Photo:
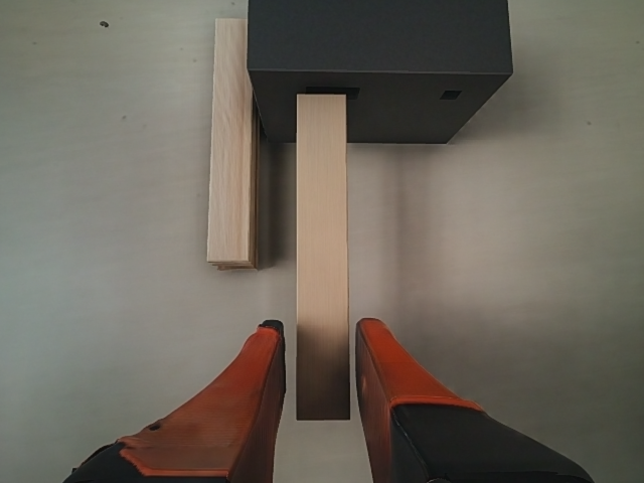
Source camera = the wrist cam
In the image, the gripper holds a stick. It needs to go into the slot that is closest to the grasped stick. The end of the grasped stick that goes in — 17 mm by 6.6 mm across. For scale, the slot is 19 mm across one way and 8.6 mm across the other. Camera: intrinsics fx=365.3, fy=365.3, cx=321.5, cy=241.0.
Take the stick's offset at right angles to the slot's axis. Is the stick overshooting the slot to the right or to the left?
left
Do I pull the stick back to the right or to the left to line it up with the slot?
right
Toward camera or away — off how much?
2 mm toward the camera.
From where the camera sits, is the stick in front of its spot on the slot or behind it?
in front
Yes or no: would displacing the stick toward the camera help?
No
